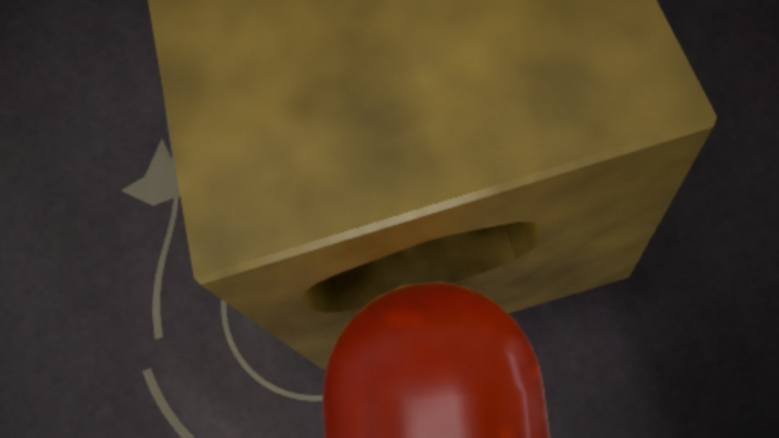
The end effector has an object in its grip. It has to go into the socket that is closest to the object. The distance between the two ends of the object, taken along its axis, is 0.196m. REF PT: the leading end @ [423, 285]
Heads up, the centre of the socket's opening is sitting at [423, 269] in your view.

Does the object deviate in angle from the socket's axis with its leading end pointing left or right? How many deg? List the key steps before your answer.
Leading end at [423, 285]
10 mm back along its center line: [432, 395]
If it were straight, that would be at [455, 390]
The difference has a component of 22.6 px left
At about 11.31 px/mm, that's 22.6 / 11.31 = 2.0 mm
Its rear end leans asin(2.0 / 10) = 12° that way, so its leading end points right
Answer: 12° right
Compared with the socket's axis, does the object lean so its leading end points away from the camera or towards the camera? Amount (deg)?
2° towards
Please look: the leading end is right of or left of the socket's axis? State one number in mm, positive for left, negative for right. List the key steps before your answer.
Leading end at [423, 285], socket at [423, 269]
Gap along the axis ≈ 1.4 mm
Pushed straight in, it lands at [419, 271]
Its miss has a component of 3.9 px left
Scale that way ≈ 10.64 px/mm
Offset = 3.9 / 10.64 = 0.4 mm
Answer: +0.4
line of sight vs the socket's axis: 72°
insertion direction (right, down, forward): [-0.26, -0.89, 0.38]
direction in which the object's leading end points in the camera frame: [-0.06, -0.94, 0.35]
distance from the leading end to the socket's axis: 0.5 mm
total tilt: 12°
